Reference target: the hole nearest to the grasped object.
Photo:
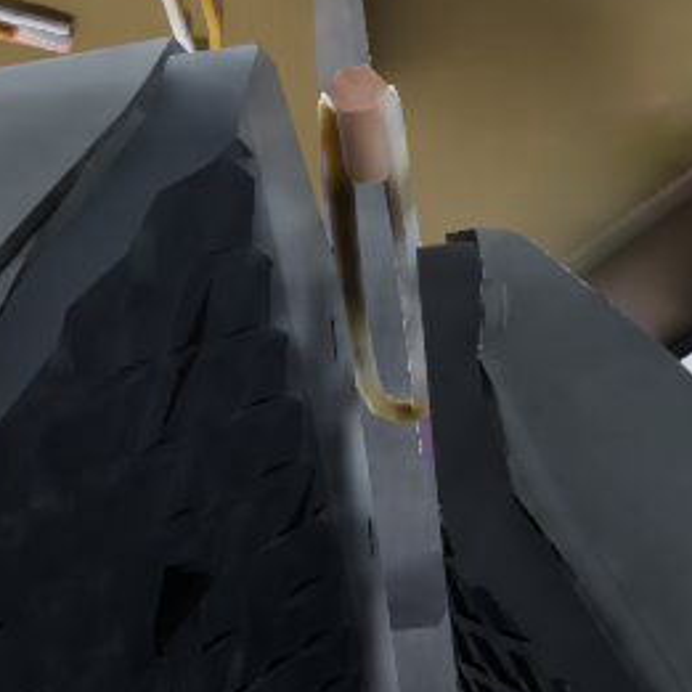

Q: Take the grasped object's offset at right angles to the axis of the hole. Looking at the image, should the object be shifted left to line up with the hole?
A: Yes

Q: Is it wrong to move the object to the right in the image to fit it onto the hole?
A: Yes

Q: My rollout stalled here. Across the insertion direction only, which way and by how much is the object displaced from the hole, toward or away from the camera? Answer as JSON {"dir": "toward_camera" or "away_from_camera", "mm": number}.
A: {"dir": "away_from_camera", "mm": 4.1}

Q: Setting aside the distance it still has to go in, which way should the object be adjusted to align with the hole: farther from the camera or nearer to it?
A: Nearer
